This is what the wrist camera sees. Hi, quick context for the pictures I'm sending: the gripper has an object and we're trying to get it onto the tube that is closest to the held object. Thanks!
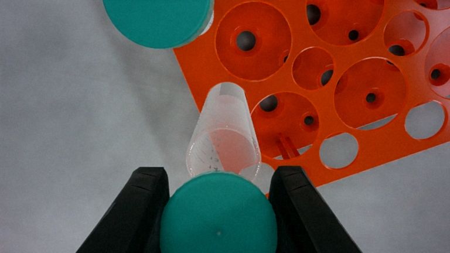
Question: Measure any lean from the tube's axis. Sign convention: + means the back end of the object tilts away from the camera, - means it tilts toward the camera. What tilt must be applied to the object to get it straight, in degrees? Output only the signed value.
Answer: +23
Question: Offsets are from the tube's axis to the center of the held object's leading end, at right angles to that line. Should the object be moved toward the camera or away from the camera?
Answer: toward the camera
